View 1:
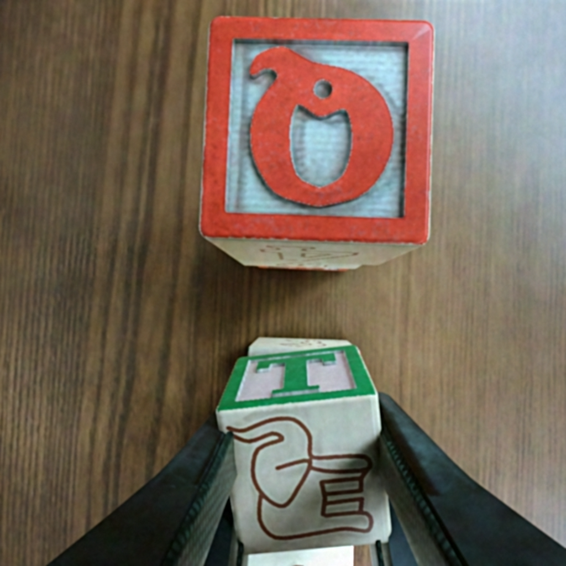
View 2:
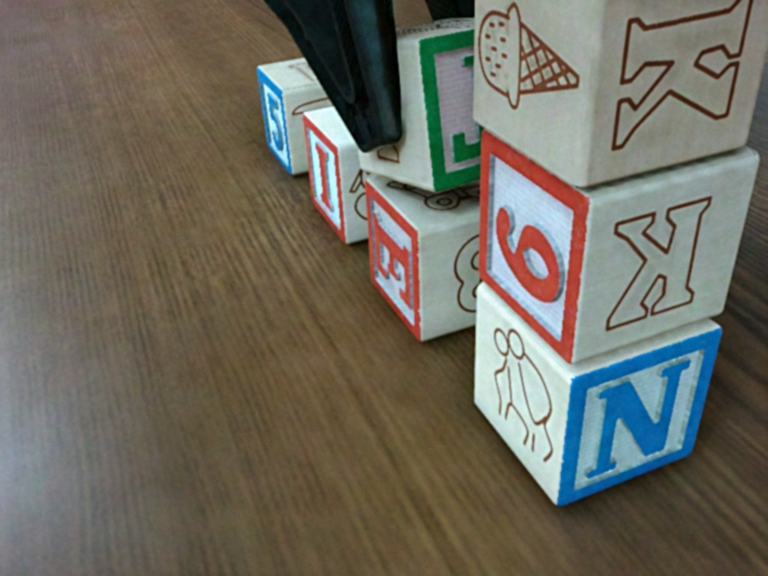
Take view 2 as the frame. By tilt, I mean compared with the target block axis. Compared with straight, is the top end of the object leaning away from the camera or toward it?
Away
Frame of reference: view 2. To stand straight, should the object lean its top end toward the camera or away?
toward
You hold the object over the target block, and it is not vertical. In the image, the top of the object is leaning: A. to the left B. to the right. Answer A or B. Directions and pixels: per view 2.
A
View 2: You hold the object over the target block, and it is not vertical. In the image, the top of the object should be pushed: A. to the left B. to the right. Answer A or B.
B
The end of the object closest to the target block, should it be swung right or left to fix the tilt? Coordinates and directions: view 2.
It should be swung left.
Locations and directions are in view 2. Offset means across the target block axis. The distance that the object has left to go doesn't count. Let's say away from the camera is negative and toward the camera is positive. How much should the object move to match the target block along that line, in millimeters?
-0.8 mm
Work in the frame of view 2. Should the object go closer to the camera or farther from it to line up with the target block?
Farther
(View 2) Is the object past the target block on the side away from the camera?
No
